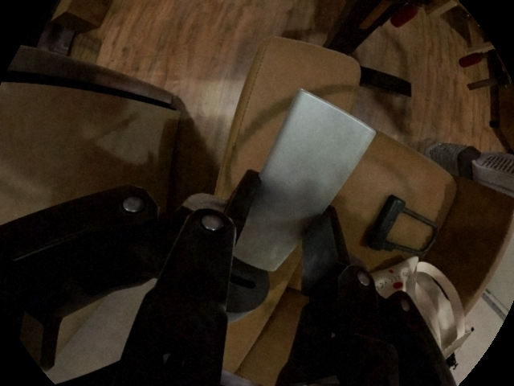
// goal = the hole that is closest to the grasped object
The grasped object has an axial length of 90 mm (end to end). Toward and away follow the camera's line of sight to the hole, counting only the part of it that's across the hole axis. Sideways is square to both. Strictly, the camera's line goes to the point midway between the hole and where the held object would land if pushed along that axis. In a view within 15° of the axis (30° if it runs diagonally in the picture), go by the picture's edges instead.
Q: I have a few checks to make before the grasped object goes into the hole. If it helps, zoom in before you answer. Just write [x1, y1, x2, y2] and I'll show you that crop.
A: [130, 70, 410, 350]
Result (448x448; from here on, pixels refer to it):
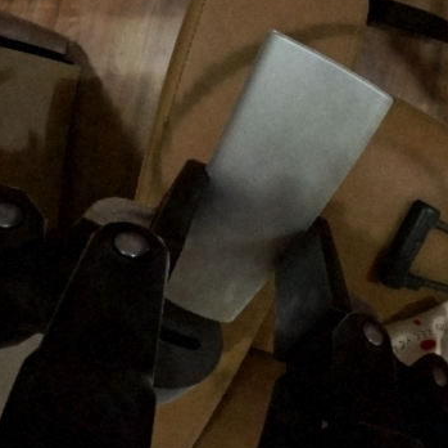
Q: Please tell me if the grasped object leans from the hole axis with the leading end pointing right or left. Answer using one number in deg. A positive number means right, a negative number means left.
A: 2
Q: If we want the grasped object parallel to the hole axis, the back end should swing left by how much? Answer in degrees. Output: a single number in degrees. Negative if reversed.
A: -2
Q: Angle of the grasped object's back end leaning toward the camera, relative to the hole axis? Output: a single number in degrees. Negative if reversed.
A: -1
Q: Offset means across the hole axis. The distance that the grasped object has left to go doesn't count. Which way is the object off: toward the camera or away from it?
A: Away from the camera, 1.7 mm.
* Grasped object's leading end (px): (194, 302)
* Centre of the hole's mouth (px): (167, 329)
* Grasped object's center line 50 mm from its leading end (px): (257, 201)
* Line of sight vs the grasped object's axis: 38°
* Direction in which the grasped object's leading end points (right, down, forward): [-0.35, 0.75, 0.56]
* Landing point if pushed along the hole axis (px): (173, 330)
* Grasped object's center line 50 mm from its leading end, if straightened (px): (262, 205)
